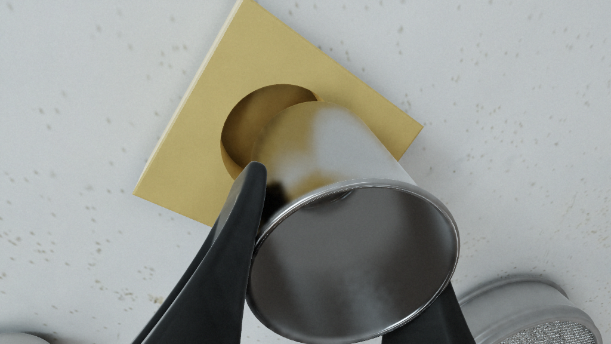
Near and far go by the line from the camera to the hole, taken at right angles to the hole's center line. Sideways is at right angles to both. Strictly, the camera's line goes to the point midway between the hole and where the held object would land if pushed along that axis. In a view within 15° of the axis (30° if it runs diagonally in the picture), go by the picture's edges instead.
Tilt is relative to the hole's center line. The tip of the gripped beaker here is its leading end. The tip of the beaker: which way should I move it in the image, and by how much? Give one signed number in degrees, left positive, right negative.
7°
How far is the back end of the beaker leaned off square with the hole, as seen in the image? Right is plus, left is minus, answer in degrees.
-7°
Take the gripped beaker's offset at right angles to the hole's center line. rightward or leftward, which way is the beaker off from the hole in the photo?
rightward
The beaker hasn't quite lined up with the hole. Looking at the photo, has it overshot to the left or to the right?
It has overshot to the right.
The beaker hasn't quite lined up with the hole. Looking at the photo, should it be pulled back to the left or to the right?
It should be pulled back to the left.
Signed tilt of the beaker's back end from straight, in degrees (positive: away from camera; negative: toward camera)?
+3°
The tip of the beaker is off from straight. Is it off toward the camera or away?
toward
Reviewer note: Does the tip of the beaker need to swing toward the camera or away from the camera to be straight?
The tip needs to swing 3° away from the camera.
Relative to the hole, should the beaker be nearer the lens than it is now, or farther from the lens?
Nearer
